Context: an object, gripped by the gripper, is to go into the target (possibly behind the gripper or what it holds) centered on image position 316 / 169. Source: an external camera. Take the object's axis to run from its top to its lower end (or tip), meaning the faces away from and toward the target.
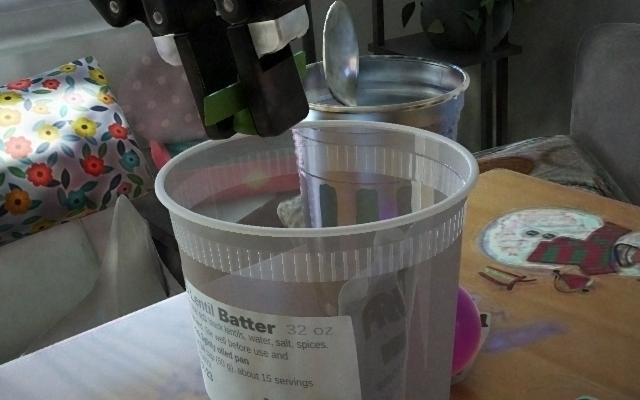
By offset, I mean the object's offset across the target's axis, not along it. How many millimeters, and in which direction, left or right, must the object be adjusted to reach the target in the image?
18.3 mm, right
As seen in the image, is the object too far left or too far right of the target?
Too far left
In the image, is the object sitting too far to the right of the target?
No
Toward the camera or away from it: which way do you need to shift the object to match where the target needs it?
Away
